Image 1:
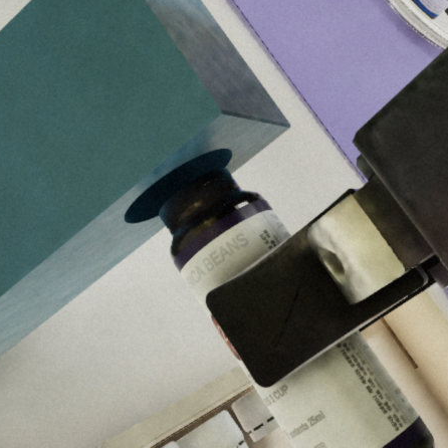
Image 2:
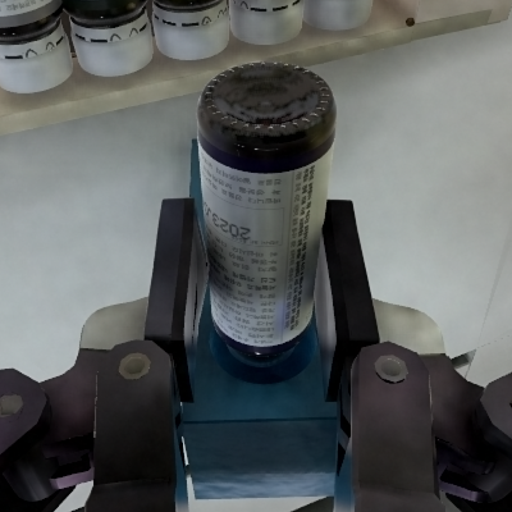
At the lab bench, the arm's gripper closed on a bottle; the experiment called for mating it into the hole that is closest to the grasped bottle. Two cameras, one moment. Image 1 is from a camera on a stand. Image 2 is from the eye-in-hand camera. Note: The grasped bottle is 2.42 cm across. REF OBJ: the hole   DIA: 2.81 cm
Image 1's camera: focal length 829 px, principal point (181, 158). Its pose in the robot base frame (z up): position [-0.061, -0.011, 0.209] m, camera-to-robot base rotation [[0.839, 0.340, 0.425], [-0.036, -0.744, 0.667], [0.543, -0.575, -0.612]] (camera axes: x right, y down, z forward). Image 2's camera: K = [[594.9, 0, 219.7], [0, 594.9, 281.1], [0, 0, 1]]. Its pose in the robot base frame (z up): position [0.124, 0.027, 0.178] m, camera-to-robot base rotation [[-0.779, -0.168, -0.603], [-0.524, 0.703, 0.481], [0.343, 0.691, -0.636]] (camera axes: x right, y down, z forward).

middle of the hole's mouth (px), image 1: (179, 186)
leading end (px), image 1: (193, 193)
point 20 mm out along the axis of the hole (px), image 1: (228, 262)
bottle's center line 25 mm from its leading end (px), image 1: (258, 287)
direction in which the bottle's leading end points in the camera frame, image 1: [-0.54, -0.79, 0.29]
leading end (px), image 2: (260, 337)
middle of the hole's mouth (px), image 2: (262, 338)
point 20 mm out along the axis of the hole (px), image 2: (263, 288)
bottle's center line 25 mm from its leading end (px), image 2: (262, 272)
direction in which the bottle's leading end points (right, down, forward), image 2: [0.04, 0.65, 0.76]
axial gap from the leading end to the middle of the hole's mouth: 3.0 mm
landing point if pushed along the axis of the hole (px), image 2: (260, 343)
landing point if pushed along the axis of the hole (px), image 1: (186, 182)
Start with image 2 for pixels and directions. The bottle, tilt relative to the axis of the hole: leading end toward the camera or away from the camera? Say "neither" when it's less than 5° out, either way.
neither
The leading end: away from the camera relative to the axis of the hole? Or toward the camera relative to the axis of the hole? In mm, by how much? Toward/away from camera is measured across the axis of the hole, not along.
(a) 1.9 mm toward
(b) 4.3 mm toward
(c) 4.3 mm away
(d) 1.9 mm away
a
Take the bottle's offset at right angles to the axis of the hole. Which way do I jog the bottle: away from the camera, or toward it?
away
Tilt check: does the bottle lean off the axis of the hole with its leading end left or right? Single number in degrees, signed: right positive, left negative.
0
